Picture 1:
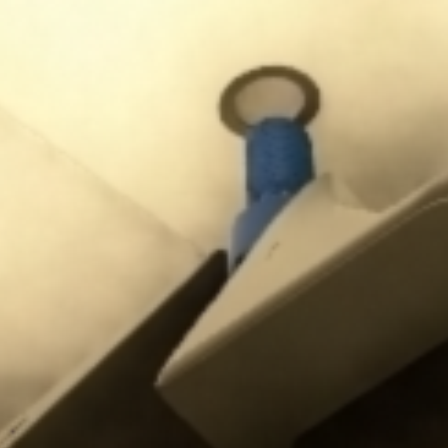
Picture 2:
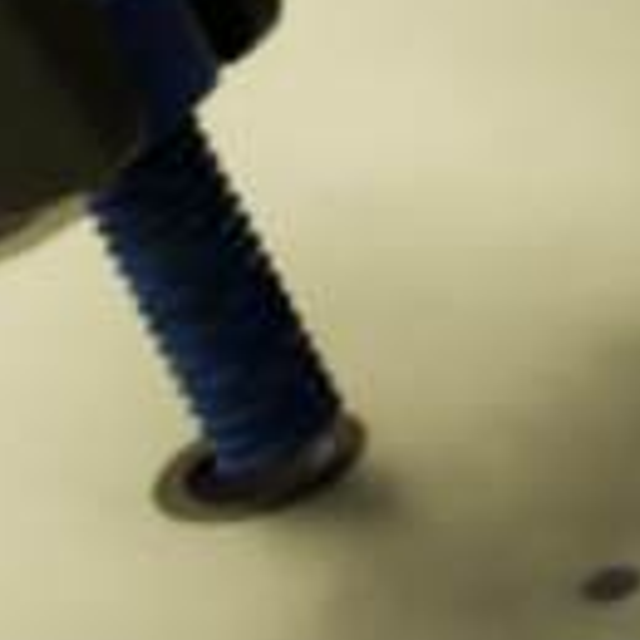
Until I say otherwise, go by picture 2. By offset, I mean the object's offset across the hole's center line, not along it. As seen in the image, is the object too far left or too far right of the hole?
Too far right
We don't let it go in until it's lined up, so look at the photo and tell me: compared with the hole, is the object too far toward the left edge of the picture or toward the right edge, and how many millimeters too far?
Toward the right edge, 1.7 mm
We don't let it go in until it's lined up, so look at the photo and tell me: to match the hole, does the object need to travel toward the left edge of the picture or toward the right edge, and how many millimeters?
Toward the left edge, 1.7 mm
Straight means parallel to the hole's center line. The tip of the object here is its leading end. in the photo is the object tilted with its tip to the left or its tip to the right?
right
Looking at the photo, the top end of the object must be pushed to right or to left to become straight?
right
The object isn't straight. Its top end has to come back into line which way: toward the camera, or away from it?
toward
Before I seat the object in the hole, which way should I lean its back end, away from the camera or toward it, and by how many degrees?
Toward the camera, by 11 degrees.
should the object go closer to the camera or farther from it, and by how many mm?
farther from the camera, 3.8 mm
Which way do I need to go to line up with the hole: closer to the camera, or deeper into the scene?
Deeper into the scene.
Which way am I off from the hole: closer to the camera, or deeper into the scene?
Closer to the camera.
